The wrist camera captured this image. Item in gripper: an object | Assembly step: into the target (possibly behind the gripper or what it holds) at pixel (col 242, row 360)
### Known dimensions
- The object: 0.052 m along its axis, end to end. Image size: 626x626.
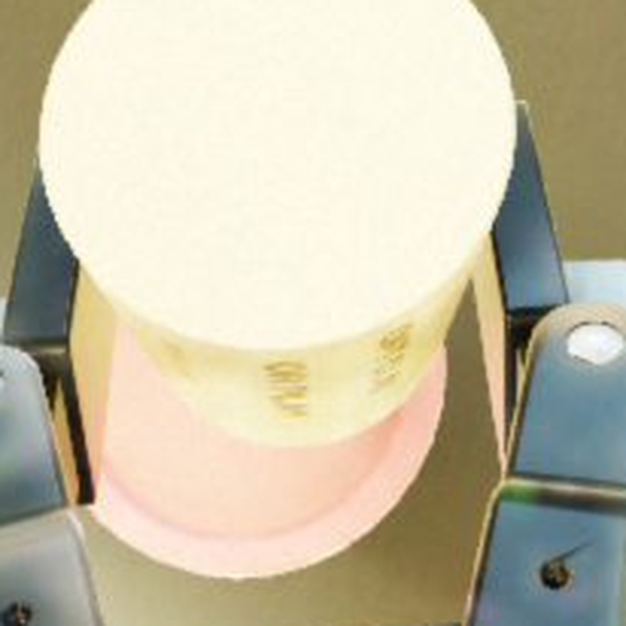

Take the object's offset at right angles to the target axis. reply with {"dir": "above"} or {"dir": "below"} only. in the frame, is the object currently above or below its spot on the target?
{"dir": "above"}

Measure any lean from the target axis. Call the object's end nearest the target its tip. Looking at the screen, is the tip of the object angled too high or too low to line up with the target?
Too low

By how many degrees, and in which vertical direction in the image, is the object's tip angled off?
7° down

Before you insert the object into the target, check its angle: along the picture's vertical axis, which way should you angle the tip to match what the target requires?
Up

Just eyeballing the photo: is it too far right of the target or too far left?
It's too far right.

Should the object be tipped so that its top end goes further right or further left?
left
